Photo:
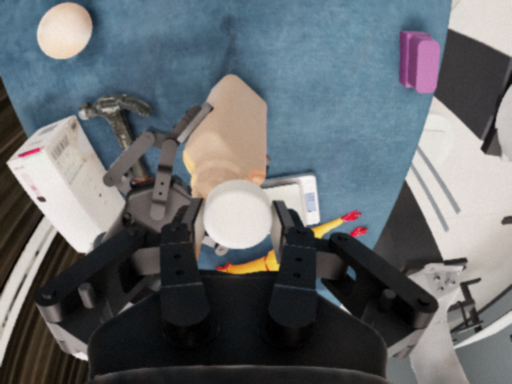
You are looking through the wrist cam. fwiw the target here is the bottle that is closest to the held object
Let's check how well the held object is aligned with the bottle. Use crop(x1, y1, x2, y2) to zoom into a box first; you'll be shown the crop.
crop(160, 100, 310, 250)
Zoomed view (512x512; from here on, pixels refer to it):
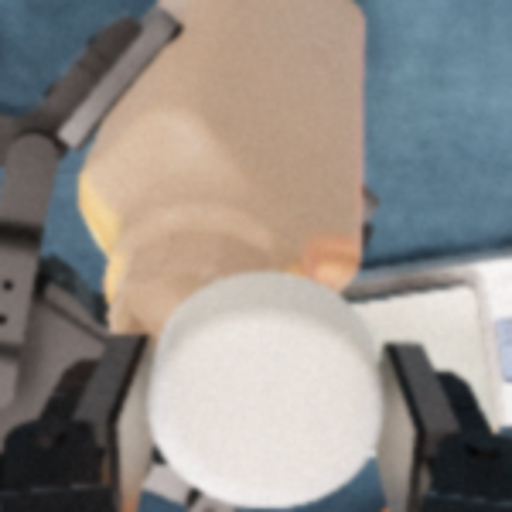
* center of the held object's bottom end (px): [266, 371]
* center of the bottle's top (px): [199, 336]
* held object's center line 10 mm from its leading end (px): [266, 402]
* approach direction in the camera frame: [0.03, -0.69, 0.72]
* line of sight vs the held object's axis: 32°
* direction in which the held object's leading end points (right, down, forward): [-0.04, -0.48, 0.88]
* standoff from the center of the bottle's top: 8 mm
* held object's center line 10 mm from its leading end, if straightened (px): [262, 413]
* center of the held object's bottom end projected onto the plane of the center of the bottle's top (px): [270, 339]
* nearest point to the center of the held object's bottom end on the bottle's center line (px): [193, 367]
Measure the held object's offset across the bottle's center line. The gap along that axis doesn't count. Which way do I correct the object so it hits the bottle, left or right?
left
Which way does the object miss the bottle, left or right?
right
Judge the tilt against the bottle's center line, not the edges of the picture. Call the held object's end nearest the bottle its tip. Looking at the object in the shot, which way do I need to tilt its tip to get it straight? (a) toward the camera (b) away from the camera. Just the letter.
a
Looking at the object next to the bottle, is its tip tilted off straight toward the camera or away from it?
Its tip is tilted off away from the camera.
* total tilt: 16°
